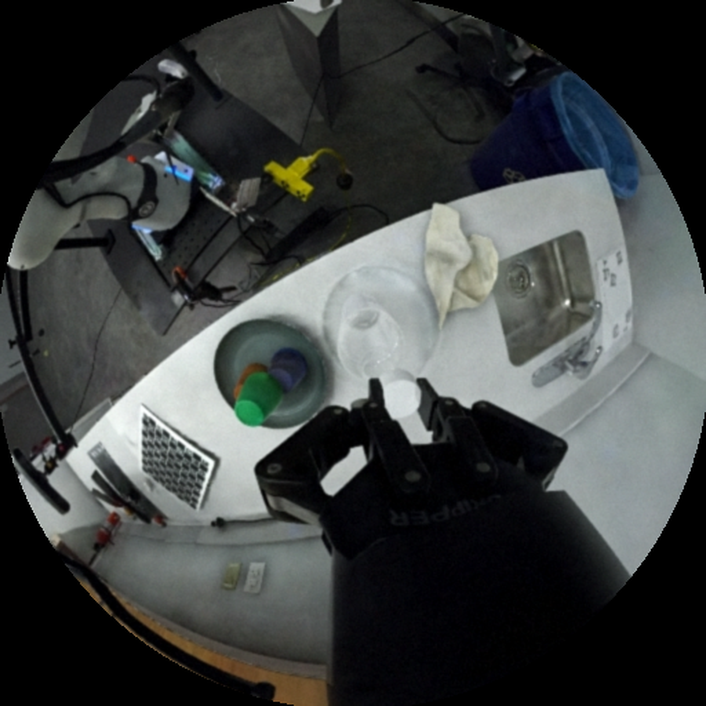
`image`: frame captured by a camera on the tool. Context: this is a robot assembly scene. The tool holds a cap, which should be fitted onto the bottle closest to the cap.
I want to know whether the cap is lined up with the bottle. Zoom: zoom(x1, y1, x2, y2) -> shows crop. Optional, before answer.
zoom(320, 320, 460, 460)
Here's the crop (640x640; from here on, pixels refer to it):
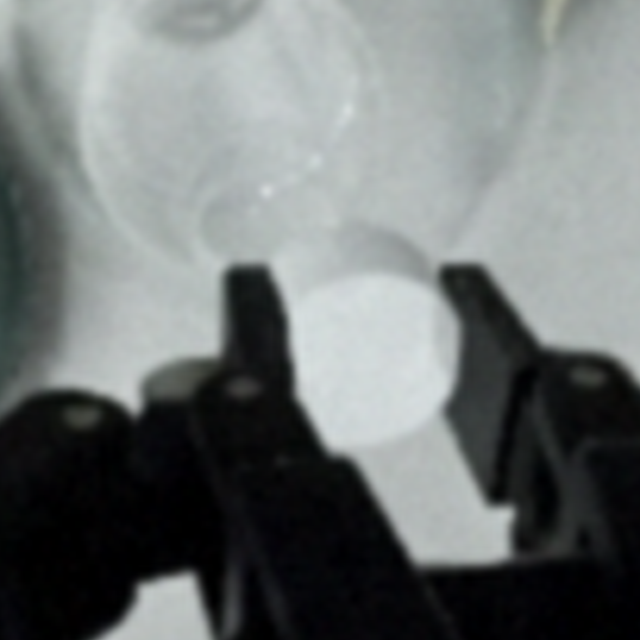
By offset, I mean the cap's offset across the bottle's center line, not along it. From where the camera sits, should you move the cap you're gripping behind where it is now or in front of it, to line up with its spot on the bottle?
In front
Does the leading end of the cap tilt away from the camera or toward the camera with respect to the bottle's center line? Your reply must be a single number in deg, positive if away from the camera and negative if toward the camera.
-0.8
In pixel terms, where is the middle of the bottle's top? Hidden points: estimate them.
(257, 204)
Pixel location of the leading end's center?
(346, 307)
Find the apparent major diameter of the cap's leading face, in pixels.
188
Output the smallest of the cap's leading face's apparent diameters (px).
161
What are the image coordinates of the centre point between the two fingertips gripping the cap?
(348, 320)
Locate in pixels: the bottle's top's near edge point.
(230, 125)
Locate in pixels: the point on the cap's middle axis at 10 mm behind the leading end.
(357, 339)
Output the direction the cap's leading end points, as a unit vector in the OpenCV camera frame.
[-0.01, -0.35, 0.94]
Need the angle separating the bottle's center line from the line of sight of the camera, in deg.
23.1
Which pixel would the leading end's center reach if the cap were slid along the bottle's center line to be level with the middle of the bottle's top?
(310, 211)
